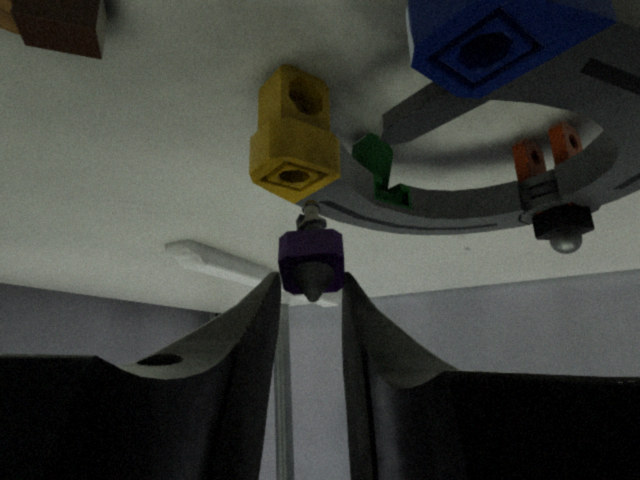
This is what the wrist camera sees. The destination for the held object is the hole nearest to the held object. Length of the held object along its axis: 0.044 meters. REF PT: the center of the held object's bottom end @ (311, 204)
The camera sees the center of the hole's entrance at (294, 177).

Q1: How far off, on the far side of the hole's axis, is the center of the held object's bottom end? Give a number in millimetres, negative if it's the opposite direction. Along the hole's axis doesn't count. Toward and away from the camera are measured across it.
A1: -1
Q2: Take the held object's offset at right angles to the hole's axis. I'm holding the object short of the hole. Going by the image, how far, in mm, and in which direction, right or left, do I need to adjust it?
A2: 6 mm, left
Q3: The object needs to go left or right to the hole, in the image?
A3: Left
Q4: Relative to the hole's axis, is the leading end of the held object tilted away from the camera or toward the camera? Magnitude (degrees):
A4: Away, 25°
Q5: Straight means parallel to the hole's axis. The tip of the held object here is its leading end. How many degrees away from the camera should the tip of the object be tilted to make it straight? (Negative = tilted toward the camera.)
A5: -25°
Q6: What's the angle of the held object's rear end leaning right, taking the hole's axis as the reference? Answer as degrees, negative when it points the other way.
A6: 0
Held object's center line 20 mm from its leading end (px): (311, 243)
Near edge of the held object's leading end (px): (311, 198)
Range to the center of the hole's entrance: 16.6 cm
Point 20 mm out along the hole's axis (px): (294, 226)
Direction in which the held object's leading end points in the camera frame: [-0.03, -0.74, 0.67]
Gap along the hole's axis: 12 mm
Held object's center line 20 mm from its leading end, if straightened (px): (311, 254)
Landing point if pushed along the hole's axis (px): (310, 177)
